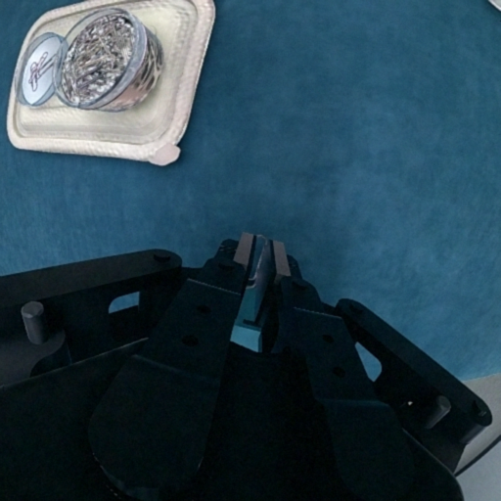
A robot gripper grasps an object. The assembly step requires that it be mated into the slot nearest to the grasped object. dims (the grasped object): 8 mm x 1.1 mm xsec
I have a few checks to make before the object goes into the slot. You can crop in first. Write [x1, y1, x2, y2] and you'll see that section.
[150, 210, 280, 340]
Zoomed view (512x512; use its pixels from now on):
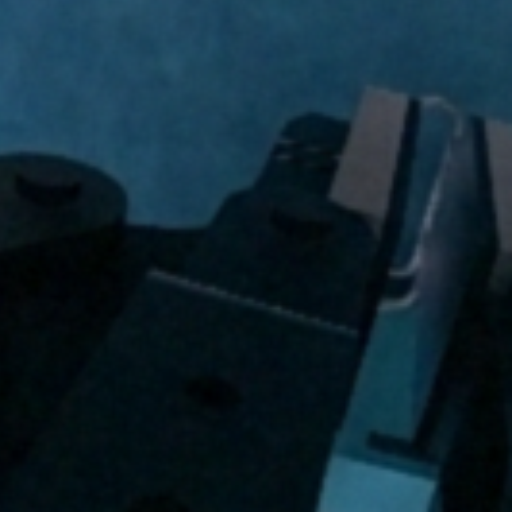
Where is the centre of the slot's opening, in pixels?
(404, 448)
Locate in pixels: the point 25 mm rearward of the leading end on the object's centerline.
(437, 124)
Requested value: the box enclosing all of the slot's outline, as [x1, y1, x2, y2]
[365, 432, 442, 465]
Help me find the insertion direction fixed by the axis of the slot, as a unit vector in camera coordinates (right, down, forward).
[-0.26, 0.89, 0.37]
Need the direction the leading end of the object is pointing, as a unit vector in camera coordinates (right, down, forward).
[-0.26, 0.92, 0.30]
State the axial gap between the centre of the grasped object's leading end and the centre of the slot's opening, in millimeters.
20.4 mm
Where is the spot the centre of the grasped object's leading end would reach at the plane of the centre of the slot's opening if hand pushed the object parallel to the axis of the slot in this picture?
(346, 432)
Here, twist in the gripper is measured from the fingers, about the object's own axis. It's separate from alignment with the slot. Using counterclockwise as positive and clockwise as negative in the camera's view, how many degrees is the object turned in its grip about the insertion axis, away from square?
+13°
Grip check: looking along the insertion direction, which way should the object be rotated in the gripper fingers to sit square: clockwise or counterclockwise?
Clockwise
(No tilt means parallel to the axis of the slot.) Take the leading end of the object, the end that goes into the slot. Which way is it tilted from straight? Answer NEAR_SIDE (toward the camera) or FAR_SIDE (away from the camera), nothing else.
NEAR_SIDE
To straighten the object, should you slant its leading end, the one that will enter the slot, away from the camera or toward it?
away
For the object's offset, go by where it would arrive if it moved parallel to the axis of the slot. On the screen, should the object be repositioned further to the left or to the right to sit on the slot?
It should be repositioned further to the right.
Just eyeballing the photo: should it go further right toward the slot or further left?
It should go further right.
